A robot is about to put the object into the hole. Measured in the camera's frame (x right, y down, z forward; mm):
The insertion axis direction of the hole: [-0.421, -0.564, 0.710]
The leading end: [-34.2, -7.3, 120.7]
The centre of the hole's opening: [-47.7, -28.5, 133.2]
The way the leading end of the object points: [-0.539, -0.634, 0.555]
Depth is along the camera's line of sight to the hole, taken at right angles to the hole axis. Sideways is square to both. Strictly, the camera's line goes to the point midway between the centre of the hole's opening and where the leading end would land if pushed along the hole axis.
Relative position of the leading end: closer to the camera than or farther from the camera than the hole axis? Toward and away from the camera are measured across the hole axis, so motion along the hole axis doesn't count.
farther
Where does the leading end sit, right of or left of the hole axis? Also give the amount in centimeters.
0.1 cm right
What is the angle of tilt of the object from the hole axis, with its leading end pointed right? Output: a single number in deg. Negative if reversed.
-7
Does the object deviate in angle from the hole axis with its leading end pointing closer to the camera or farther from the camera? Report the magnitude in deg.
10° closer
